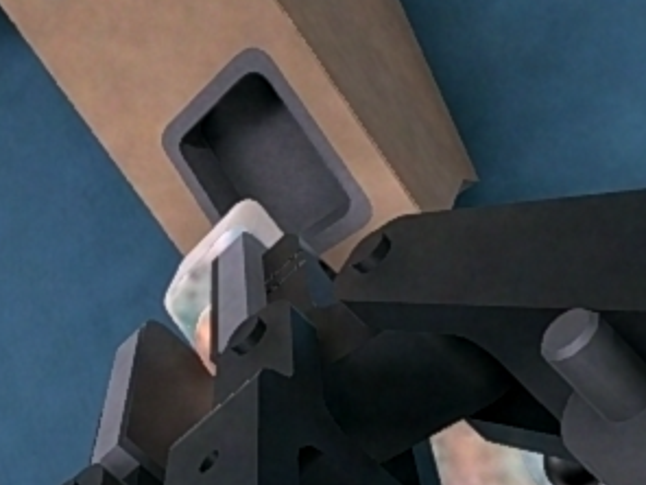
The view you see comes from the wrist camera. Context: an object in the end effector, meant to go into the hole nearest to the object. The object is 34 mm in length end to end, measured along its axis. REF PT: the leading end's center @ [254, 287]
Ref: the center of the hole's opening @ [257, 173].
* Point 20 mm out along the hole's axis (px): [222, 212]
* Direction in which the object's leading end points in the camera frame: [0.09, -0.28, 0.95]
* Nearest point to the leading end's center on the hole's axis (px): [241, 190]
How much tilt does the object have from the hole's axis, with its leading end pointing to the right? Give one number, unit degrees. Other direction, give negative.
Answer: -13
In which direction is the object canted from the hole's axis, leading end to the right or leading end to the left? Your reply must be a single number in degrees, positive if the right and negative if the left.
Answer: -13
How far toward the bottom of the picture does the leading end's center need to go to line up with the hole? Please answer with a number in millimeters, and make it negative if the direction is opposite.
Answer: -18.4
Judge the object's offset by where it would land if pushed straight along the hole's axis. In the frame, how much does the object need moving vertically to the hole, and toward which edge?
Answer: 18.4 mm, toward the top edge
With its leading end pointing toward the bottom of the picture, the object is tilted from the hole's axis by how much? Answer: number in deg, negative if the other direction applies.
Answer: 8
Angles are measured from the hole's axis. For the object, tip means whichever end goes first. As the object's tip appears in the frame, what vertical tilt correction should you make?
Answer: Tip tilted up
